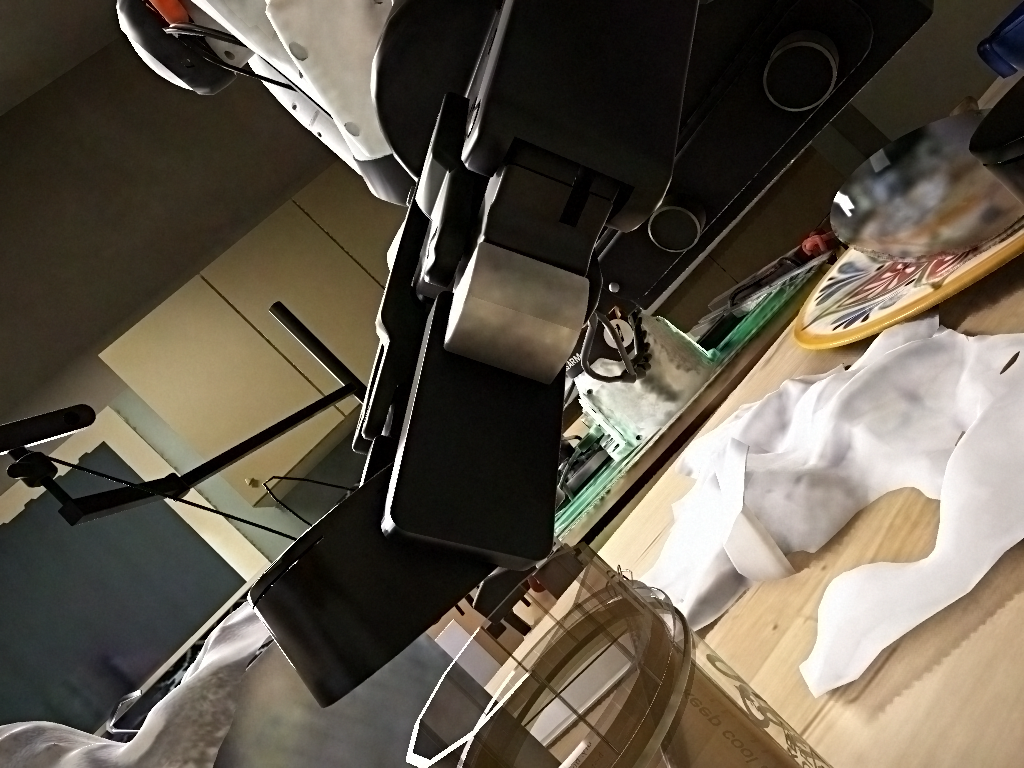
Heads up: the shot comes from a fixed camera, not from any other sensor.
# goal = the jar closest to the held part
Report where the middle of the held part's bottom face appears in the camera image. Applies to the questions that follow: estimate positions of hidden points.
(451, 593)
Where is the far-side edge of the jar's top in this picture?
(481, 623)
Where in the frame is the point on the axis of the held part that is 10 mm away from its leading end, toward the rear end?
(414, 545)
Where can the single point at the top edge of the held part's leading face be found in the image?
(561, 496)
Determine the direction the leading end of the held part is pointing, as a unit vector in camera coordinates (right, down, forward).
[0.64, 0.76, -0.13]
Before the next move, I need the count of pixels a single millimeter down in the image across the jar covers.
6.4
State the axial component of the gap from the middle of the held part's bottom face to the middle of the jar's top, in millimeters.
11.3
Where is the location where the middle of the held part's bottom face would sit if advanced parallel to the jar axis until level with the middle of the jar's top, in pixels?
(500, 641)
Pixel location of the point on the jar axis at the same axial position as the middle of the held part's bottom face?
(451, 594)
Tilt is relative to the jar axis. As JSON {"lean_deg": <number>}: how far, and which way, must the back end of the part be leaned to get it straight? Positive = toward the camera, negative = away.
{"lean_deg": 4}
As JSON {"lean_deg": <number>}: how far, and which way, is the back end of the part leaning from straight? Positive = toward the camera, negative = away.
{"lean_deg": -4}
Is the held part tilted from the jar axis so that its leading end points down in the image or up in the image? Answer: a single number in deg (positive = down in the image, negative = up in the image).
8
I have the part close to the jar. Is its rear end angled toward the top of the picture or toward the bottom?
Top
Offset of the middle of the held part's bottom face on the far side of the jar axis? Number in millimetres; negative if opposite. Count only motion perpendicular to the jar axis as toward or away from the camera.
0.5
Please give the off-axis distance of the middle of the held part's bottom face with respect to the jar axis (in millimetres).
0.5
